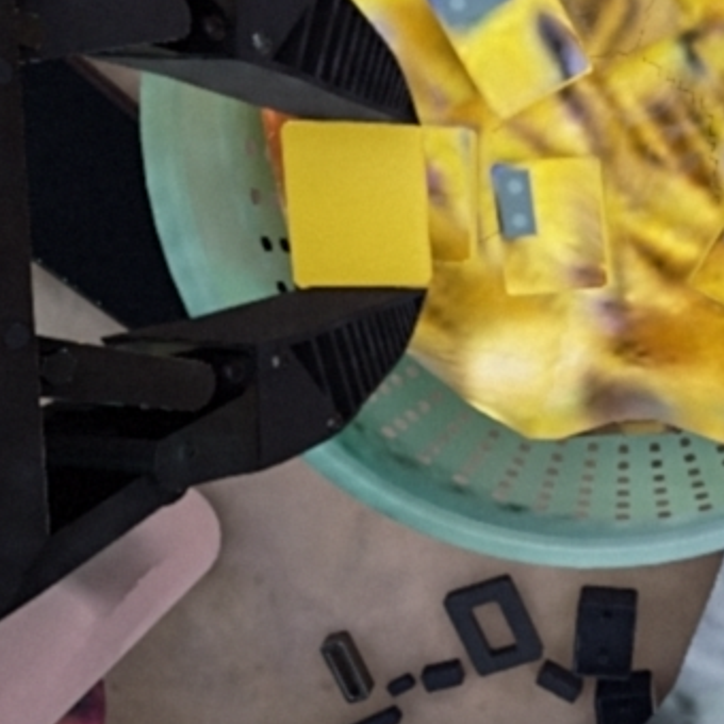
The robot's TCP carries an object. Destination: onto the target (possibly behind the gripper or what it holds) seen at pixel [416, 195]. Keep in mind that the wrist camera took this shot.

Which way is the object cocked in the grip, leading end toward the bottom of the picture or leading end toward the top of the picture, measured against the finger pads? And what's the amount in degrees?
up, 1.4 degrees
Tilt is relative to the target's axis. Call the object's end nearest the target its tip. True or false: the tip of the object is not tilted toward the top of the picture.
True
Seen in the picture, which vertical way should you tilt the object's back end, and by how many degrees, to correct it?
Down, 3.9°
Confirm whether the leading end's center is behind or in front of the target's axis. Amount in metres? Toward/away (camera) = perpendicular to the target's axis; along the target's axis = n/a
behind, 0.0033 m
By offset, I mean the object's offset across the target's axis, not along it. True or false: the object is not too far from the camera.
False
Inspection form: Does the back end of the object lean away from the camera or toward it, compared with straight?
The back end leans 8.8° toward the camera.
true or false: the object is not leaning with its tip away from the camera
false
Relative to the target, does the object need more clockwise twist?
Yes.
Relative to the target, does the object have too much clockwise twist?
No.
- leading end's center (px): x=363, y=205
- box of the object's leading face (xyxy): [289, 124, 433, 284]
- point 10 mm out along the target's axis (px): x=404, y=199
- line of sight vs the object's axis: 15.8 degrees
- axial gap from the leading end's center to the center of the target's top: 0.0283 m
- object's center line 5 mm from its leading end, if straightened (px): x=355, y=207
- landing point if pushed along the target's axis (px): x=403, y=192
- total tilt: 9.6 degrees
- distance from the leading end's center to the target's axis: 0.0037 m
